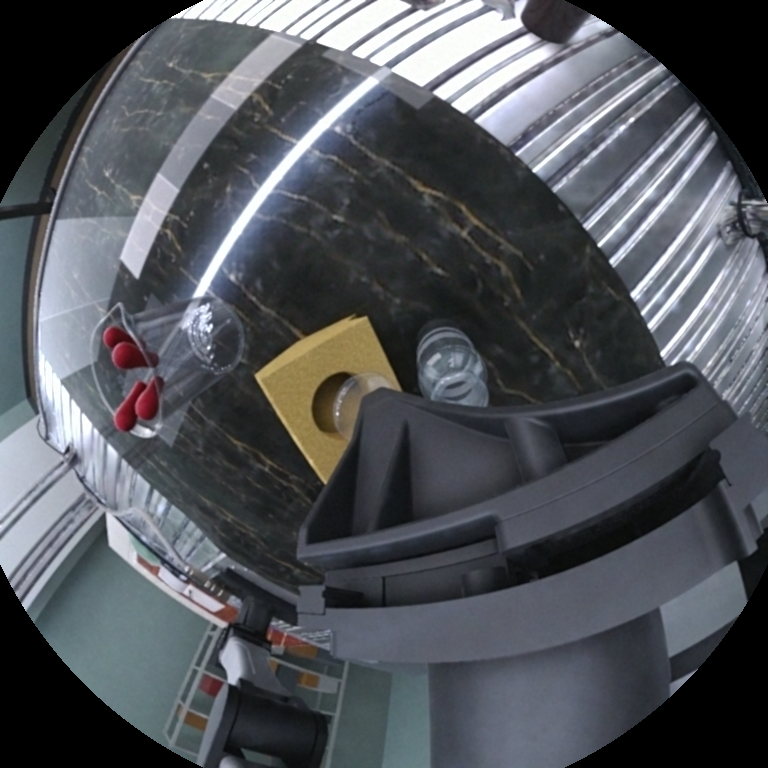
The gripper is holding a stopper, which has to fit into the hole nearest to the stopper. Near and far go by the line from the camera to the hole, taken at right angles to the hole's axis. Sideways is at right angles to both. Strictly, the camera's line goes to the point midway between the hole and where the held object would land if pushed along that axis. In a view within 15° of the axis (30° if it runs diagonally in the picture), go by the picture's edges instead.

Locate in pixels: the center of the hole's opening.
[345, 406]
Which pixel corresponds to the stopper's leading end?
[364, 408]
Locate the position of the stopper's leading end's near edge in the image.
[334, 396]
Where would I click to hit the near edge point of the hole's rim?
[313, 394]
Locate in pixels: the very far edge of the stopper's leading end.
[391, 418]
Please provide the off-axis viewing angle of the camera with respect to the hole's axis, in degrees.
24
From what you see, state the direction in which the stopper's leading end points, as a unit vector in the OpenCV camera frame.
[-0.59, -0.11, 0.80]
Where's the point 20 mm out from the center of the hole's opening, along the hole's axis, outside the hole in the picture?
[360, 412]
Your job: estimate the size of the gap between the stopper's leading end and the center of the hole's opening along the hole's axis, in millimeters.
19.9
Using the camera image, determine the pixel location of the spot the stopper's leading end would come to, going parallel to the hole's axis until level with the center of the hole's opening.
[349, 402]
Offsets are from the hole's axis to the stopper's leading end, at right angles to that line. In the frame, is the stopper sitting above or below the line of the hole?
Above
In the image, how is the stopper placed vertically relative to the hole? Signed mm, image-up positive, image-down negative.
+2.9 mm
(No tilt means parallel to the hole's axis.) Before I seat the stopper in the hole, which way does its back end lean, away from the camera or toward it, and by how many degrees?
Away from the camera, by 6 degrees.
